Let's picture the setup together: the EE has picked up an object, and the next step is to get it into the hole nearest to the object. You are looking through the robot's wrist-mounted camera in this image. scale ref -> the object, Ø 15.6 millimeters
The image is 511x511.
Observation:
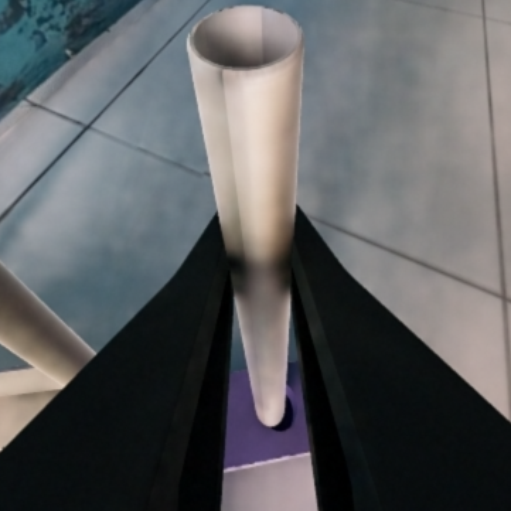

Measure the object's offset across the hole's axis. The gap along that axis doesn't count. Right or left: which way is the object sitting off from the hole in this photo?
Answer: left
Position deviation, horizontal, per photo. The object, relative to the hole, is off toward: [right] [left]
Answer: Left
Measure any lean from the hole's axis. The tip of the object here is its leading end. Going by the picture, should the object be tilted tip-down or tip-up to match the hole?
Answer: tip-up
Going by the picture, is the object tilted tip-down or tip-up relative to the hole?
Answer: tip-down
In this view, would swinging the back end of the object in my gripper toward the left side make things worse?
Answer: Yes
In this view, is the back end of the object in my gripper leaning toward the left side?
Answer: Yes
